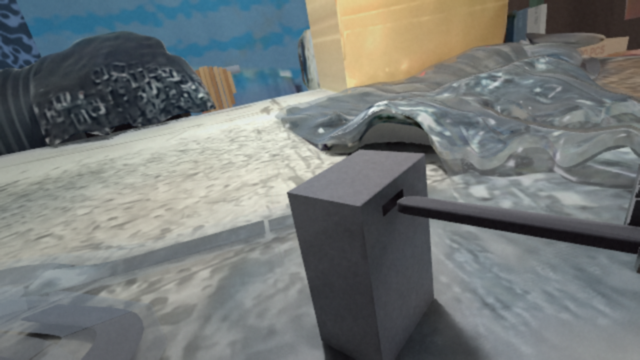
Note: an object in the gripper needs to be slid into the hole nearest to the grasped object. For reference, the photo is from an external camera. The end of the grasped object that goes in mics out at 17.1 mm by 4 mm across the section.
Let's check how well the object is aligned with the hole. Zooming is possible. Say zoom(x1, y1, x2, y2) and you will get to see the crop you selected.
zoom(330, 90, 580, 340)
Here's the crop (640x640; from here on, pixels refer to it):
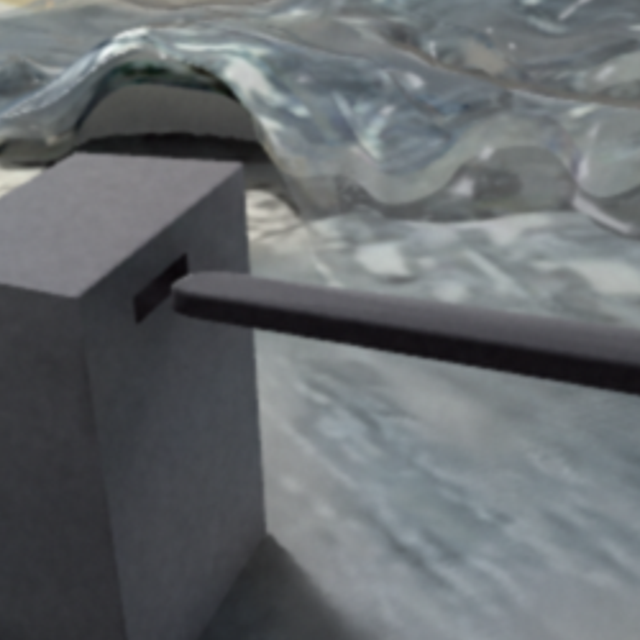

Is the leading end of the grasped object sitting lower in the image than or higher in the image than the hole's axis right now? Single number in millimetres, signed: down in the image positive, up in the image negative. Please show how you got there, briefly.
Leading end at (179, 289), hole at (162, 287)
Gap along the axis ≈ 3.3 mm
Pushed straight in, it lands at (161, 286)
Its miss has a component of 1.0 px up in the image
Scale that way ≈ 6.12 px/mm
Offset = 1.0 / 6.12 = 0.2 mm
So: -0.2

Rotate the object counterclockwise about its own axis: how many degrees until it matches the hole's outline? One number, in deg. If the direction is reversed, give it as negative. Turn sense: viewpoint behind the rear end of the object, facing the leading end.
14

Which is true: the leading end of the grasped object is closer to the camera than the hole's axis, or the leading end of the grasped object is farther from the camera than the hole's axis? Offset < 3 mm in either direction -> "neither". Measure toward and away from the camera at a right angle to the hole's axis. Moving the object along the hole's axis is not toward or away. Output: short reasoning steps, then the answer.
Leading end at (179, 289), hole at (162, 287)
Gap along the axis ≈ 3.3 mm
Pushed straight in, it lands at (161, 286)
Its miss has a component of 0.8 px closer to the camera
Scale that way ≈ 2.87 px/mm
Offset = 0.8 / 2.87 = 0.3 mm
So: neither

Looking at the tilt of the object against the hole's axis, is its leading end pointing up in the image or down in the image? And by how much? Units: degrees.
down, 1°

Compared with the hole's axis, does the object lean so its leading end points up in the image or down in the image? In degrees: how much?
down, 1°

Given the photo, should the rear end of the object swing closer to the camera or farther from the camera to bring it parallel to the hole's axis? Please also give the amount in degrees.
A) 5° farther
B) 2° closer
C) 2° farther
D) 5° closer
D

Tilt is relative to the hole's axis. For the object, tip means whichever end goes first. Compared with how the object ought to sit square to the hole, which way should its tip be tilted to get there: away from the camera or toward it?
Away from the camera

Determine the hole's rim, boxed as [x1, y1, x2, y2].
[132, 251, 189, 326]

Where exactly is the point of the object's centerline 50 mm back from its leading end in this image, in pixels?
(554, 348)

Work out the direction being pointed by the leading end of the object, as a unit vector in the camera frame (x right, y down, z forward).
[-0.81, -0.11, 0.57]

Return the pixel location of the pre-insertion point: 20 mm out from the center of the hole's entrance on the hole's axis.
(283, 307)

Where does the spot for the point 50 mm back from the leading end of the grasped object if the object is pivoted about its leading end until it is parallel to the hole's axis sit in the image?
(551, 352)
